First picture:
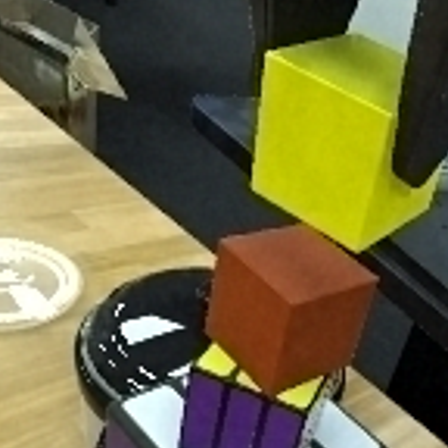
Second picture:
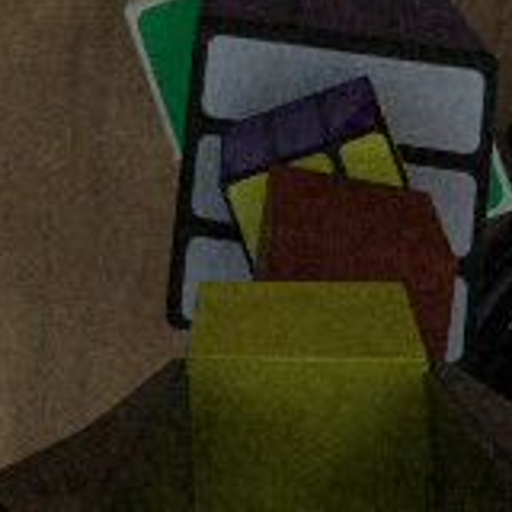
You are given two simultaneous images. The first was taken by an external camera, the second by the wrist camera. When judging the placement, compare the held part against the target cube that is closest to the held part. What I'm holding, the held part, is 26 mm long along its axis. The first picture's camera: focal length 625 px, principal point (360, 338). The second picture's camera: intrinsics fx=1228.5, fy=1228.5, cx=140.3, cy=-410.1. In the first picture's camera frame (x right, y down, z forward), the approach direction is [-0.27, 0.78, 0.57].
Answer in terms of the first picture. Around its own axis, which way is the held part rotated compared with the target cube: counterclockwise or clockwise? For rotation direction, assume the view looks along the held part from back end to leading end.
Counterclockwise

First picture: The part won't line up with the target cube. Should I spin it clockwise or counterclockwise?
Spin it 11° clockwise.

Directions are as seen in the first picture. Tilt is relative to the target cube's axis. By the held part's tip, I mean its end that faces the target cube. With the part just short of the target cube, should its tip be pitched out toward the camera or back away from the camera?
Out toward the camera

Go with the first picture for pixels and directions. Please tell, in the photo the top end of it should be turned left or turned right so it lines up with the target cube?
right

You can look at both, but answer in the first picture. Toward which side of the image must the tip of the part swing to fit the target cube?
Left

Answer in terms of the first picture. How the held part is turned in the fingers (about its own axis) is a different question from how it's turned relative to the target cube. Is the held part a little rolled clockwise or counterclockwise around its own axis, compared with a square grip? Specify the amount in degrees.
Clockwise, 1°

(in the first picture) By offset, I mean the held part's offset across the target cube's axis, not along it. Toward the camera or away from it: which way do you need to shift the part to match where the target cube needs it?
Away
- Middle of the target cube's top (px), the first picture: (301, 258)
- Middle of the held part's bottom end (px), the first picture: (342, 200)
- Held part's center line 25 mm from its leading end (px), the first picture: (371, 71)
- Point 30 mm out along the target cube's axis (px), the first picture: (334, 123)
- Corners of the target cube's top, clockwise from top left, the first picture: (217, 237), (307, 221), (381, 278), (293, 304)
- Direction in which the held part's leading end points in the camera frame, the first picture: [-0.21, 0.72, 0.66]
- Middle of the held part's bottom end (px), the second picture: (305, 394)
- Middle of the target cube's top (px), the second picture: (352, 339)
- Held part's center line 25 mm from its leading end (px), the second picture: (312, 494)
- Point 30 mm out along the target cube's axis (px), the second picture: (375, 471)
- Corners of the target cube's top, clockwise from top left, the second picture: (272, 223), (460, 260), (435, 458), (245, 418)
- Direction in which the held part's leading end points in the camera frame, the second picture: [0.10, 0.22, 0.97]
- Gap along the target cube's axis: 17.9 mm
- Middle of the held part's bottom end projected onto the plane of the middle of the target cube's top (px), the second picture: (298, 324)
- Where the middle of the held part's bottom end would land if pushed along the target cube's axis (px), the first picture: (321, 277)

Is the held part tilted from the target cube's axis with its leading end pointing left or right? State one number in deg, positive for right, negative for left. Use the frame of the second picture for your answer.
0
